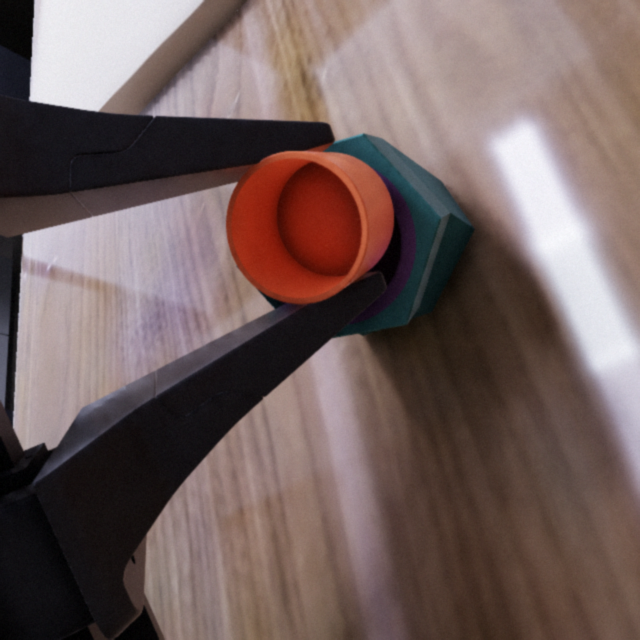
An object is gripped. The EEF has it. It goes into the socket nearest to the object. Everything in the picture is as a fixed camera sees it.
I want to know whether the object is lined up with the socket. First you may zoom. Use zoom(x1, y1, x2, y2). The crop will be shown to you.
zoom(180, 0, 540, 360)
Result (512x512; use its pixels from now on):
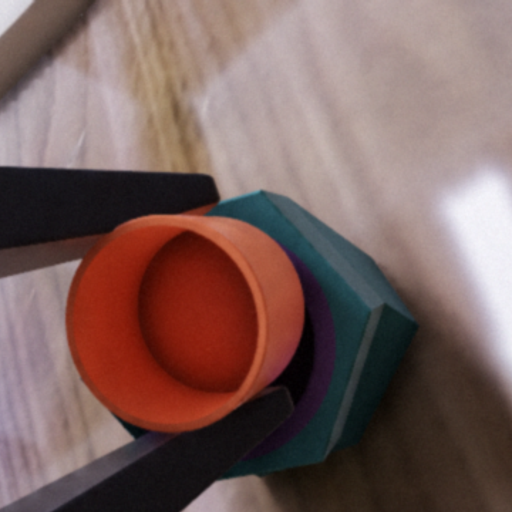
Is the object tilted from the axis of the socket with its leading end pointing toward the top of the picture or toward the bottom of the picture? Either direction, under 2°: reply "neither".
neither
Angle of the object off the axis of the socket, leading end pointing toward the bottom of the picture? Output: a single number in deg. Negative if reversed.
-1
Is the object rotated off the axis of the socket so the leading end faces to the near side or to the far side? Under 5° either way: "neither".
neither
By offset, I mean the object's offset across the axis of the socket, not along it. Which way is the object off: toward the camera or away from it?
Toward the camera, 2.5 mm.
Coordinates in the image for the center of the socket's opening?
[216, 346]
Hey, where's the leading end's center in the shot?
[217, 310]
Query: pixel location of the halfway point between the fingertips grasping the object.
[240, 286]
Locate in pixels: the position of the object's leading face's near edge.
[302, 282]
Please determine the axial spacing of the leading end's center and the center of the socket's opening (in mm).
1.6
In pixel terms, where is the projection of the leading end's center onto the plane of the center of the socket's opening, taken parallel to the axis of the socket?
[220, 309]
